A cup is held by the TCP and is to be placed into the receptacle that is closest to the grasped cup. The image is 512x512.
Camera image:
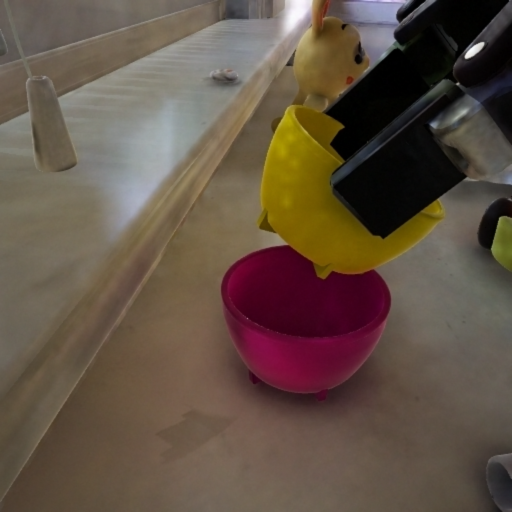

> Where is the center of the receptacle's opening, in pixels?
(305, 285)
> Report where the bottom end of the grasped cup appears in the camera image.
(307, 240)
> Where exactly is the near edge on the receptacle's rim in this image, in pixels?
(300, 336)
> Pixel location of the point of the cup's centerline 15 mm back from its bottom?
(332, 206)
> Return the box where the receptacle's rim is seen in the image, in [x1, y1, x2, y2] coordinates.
[227, 246, 384, 337]
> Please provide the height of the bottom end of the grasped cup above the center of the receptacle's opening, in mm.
15 mm
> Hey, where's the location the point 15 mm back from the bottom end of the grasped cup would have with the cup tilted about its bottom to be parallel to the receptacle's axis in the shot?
(311, 200)
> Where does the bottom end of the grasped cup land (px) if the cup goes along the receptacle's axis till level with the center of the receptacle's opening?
(304, 276)
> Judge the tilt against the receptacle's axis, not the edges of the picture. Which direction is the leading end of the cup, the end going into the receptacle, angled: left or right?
left
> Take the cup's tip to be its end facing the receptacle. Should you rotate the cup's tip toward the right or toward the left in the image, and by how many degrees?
Toward the right, 28°
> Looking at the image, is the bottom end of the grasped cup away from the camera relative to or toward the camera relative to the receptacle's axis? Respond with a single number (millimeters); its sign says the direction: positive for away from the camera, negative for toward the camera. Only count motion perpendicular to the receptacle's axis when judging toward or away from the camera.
6
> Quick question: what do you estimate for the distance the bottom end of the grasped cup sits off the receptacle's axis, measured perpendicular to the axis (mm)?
6 mm
